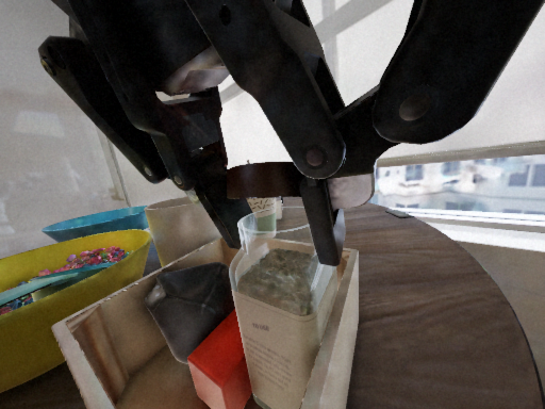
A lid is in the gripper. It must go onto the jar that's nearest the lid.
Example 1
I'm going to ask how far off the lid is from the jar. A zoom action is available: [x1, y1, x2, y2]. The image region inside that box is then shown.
[220, 120, 370, 270]
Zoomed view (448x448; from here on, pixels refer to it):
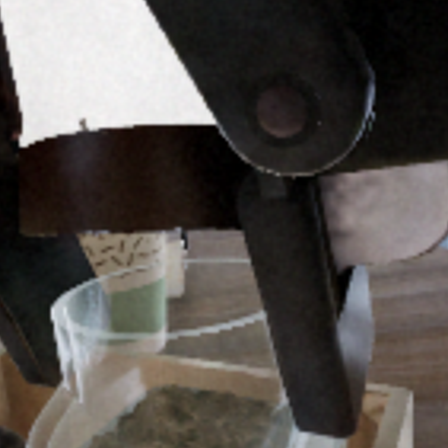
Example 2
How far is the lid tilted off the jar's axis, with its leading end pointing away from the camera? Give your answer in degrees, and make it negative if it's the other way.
-10.9
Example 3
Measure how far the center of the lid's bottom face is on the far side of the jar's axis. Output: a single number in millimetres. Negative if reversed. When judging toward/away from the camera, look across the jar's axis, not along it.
+3.1
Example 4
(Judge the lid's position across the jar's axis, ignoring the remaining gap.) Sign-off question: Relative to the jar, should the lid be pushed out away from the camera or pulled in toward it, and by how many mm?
In toward the camera, 3.1 mm
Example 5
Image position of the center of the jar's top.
(175, 290)
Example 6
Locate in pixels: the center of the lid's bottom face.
(165, 231)
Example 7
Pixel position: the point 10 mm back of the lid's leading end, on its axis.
(163, 167)
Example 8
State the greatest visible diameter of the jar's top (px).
254 px
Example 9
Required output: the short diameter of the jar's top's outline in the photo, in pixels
77 px
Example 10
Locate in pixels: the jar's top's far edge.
(171, 260)
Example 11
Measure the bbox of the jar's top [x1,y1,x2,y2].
[51, 257, 303, 339]
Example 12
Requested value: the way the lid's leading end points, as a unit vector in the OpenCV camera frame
[0.02, 1.00, 0.03]
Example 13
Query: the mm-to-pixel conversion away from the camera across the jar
1.9
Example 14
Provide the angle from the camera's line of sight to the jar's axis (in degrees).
73.1 degrees
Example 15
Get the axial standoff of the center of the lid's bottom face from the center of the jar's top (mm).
8.8 mm
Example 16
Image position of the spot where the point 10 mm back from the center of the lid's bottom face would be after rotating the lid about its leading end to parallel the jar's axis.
(157, 167)
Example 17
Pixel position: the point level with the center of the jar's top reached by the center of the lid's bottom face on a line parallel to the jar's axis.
(171, 285)
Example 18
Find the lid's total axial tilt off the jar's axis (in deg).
12.2 degrees
